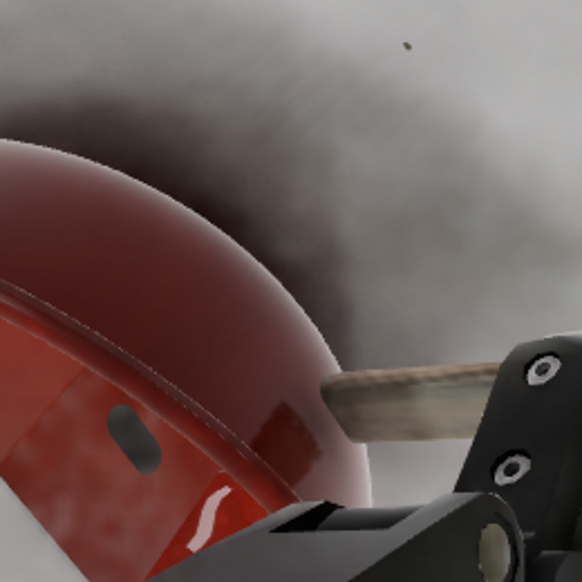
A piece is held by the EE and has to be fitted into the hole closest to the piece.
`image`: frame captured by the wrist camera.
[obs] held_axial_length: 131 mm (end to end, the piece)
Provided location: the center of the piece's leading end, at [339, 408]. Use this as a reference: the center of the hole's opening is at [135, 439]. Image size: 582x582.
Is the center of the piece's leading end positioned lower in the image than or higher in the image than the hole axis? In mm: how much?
0.9 mm higher
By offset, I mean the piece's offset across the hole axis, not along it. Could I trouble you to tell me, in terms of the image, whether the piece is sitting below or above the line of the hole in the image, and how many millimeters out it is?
Above, 0.9 mm
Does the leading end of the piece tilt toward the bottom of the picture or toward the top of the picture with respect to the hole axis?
Up
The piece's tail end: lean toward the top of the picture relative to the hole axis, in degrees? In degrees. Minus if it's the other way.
-3
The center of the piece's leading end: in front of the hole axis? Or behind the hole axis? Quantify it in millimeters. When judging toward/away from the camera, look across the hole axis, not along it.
3.4 mm behind
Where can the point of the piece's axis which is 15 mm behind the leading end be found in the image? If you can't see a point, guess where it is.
[410, 405]
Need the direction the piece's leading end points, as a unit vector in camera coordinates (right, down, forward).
[-0.83, 0.15, 0.54]
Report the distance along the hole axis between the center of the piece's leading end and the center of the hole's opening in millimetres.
44.5 mm
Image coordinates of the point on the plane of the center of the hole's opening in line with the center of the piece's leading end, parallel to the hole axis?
[149, 432]
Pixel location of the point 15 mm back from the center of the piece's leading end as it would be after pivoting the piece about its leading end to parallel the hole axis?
[413, 399]
